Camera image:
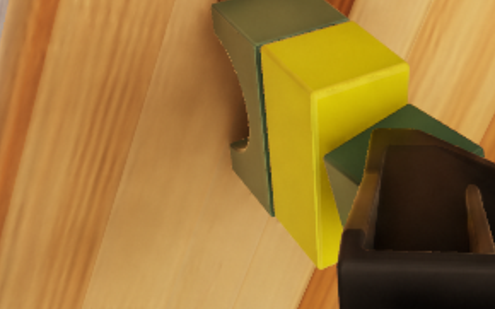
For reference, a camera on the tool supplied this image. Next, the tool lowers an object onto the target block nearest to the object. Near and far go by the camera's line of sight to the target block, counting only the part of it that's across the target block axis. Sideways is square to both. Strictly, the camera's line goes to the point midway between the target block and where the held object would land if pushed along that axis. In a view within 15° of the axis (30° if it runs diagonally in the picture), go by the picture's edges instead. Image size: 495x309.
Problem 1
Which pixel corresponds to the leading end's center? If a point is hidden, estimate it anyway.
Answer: (375, 169)
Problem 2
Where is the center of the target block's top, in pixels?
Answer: (362, 174)
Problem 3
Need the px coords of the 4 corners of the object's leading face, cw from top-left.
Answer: (320, 154), (409, 100), (423, 181), (342, 235)
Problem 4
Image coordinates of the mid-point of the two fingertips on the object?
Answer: (397, 180)
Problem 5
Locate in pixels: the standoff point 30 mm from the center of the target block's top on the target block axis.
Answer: (427, 239)
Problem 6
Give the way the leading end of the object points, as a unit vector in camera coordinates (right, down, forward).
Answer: [-0.63, -0.46, 0.63]
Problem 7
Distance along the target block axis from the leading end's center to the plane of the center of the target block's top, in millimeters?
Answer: 2 mm
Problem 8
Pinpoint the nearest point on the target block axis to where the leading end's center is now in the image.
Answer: (367, 178)
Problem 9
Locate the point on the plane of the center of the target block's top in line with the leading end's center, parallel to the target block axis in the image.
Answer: (371, 165)
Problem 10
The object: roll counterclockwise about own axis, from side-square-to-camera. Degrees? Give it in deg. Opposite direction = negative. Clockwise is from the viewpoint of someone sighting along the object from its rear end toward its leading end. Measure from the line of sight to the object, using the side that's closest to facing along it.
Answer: -30
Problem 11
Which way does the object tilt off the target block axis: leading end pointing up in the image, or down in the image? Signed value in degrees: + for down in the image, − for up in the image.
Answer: 6
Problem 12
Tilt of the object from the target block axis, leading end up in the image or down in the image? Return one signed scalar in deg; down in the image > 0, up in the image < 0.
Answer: 6
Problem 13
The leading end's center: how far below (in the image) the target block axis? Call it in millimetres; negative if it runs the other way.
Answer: -3
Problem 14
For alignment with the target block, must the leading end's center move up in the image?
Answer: no
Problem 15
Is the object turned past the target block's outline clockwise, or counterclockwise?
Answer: counterclockwise
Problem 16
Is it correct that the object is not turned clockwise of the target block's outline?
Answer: Yes
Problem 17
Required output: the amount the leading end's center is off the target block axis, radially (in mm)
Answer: 3
